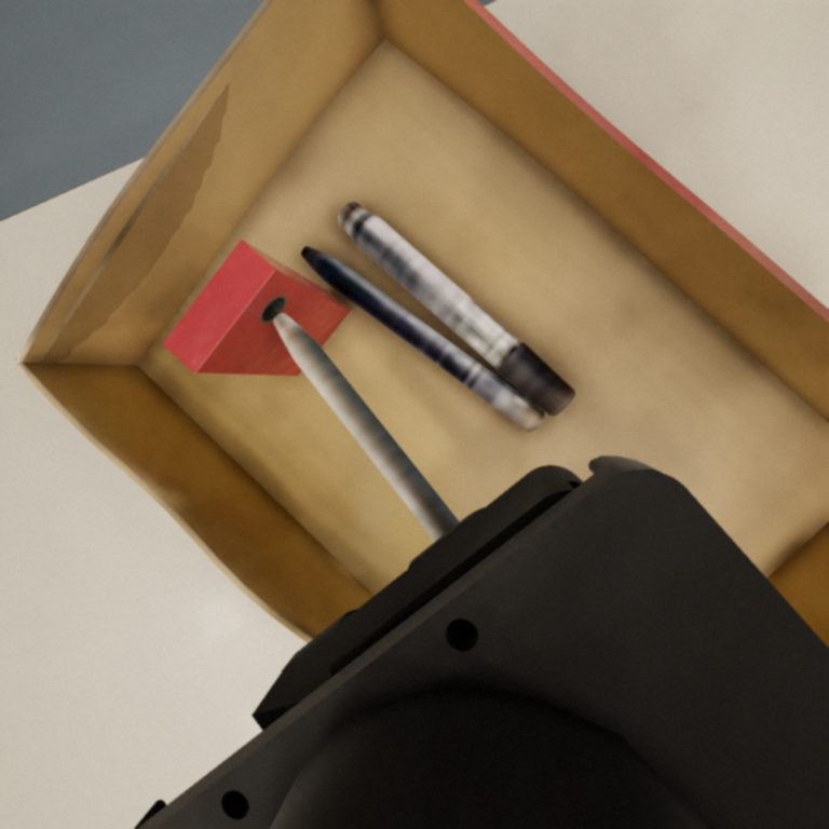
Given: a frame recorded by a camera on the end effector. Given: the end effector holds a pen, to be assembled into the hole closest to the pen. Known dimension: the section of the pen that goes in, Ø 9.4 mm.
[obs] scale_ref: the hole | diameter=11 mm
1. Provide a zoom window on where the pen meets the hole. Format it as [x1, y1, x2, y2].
[250, 280, 360, 390]
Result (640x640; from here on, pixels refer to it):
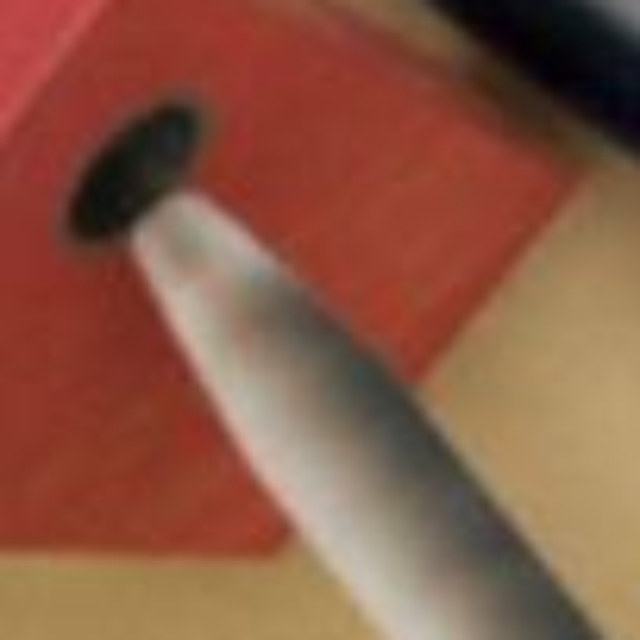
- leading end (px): (169,225)
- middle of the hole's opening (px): (134,173)
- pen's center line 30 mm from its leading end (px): (438,567)
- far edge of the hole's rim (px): (161,198)
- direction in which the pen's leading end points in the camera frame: [-0.62, -0.76, 0.18]
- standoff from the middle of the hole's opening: 2.5 mm
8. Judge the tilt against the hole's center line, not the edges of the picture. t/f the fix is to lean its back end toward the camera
false
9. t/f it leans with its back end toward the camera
true
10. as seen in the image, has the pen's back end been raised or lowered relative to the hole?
it's been lowered.
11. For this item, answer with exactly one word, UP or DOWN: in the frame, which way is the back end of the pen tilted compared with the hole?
DOWN
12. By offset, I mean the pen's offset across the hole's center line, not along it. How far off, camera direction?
3.5 mm too far from the camera.
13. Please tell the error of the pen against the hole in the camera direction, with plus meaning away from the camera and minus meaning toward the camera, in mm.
+3.5 mm
